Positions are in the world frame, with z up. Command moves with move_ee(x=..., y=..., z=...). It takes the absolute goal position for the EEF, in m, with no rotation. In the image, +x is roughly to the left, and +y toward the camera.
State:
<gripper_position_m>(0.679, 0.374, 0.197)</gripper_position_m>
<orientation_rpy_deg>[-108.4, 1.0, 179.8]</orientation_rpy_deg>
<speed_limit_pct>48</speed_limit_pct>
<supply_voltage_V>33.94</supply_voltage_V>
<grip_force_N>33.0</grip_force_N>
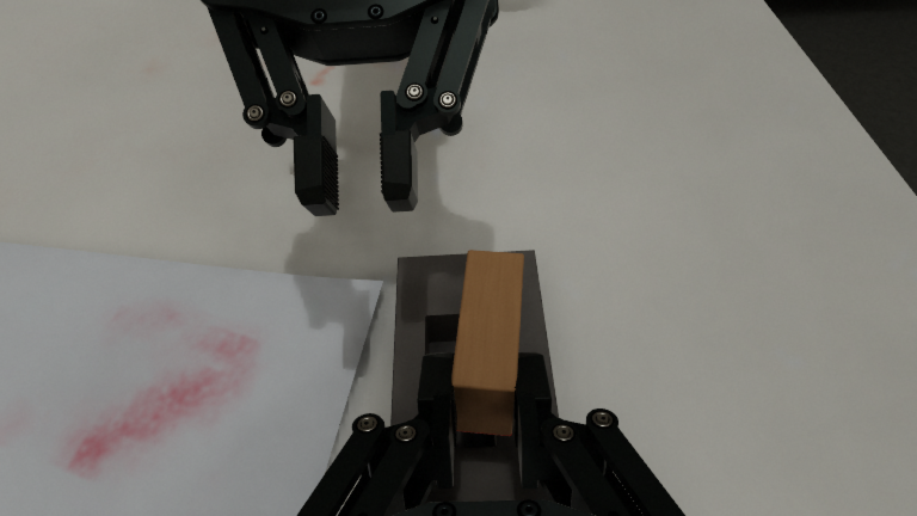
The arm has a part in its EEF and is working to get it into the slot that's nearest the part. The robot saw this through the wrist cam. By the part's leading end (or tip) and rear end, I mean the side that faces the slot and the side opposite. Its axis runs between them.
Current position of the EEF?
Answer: (0.679, 0.374, 0.197)
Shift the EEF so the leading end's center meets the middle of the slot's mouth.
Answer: move_ee(x=0.689, y=0.370, z=0.184)
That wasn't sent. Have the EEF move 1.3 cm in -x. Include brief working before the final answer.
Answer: Now at (0.679, 0.374, 0.197)
Move by (-0.013, 0.000, 0.000)
x: 0.679 - 0.013 = 0.666
y: 0.374 + 0.000 = 0.374
z: 0.197 + 0.000 = 0.197
=> move_ee(x=0.666, y=0.374, z=0.197)
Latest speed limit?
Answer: 48%
